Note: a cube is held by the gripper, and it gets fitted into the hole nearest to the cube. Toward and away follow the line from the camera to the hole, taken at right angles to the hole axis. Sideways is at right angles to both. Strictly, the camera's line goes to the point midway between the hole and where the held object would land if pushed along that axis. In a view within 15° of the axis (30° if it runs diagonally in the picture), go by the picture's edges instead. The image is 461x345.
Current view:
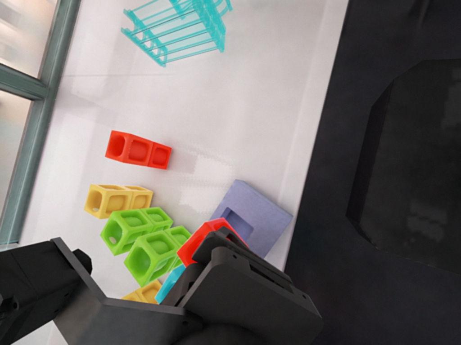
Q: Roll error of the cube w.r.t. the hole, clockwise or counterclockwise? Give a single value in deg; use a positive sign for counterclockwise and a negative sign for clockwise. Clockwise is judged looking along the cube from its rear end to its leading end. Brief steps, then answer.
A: Across its leading end, its midline runs from (210, 229) to (235, 261)
Matched to the hole, that would run from (209, 231) to (238, 258)
So it's rolled about 10° clockwise
Answer: -10
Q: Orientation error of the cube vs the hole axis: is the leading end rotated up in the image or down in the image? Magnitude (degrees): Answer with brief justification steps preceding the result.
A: Leading end at (222, 244)
10 mm back along its center line: (219, 247)
If it were straight, that would be at (219, 247)
The difference has a component of 0.0 px up in the image
At about 0.98 px/mm, that's 0.0 / 0.98 = 0.0 mm
Its rear end leans asin(0.0 / 10) = 0° that way
Answer: 0°
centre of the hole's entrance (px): (231, 230)
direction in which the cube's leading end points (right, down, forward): [0.35, 0.13, 0.93]
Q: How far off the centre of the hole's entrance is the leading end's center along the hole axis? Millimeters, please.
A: Unclear from this far: about 14 to 39 mm. A closer look would help.
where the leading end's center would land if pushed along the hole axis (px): (234, 237)
